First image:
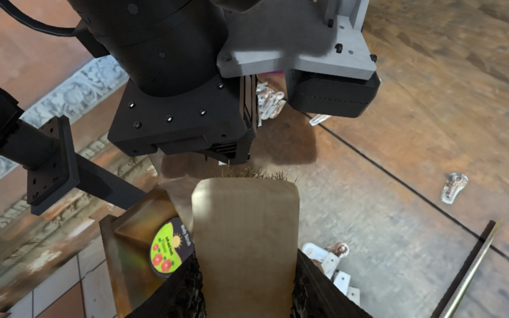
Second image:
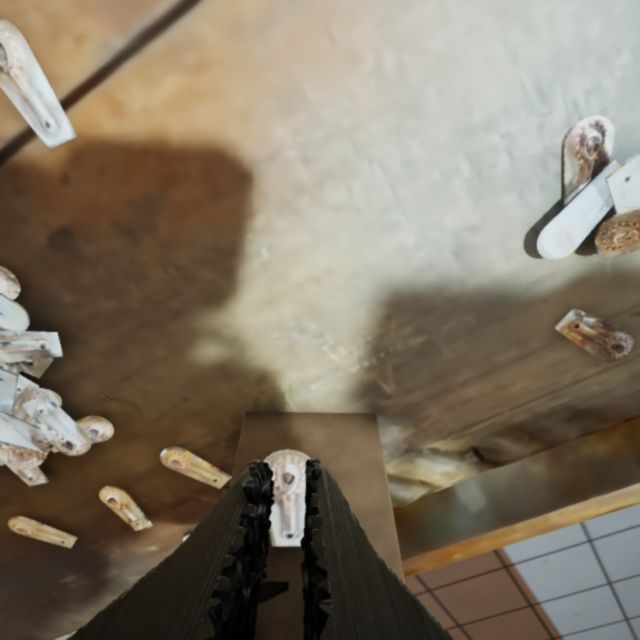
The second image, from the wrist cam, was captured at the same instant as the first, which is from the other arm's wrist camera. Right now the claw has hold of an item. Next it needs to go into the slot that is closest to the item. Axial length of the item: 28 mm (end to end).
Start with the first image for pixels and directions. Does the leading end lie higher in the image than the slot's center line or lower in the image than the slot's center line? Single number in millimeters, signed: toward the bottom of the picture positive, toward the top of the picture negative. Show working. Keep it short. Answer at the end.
Leading end at (218, 161), slot at (205, 153)
Gap along the axis ≈ 10.3 mm
Pushed straight in, it lands at (208, 163)
Its miss has a component of 10.3 px toward the bottom of the picture
Scale that way ≈ 1.13 px/mm
Offset = 10.3 / 1.13 = 9.1 mm
Final answer: 9.1
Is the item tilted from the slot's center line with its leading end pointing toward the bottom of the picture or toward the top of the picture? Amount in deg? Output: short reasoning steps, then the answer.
Leading end at (218, 161)
10 mm back along its center line: (229, 158)
If it were straight, that would be at (229, 158)
The difference has a component of 0.6 px toward the bottom of the picture
At about 1.16 px/mm, that's 0.6 / 1.16 = 0.5 mm
Its back end leans asin(0.5 / 10) = 3° that way, so its leading end points toward the top of the picture
Final answer: Up, 3°
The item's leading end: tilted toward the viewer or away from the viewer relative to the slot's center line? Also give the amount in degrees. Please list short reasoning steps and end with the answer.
If it were straight, the item would be seen about 65° from end-on
It's seen about 71° from end-on
Its back end leans 71 - 65 = 6° away from the viewer, so its leading end points toward the viewer
Final answer: Toward, 6°
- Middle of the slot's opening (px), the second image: (257, 592)
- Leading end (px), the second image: (290, 545)
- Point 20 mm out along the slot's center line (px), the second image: (253, 540)
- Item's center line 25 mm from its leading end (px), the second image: (288, 462)
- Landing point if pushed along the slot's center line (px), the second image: (290, 570)
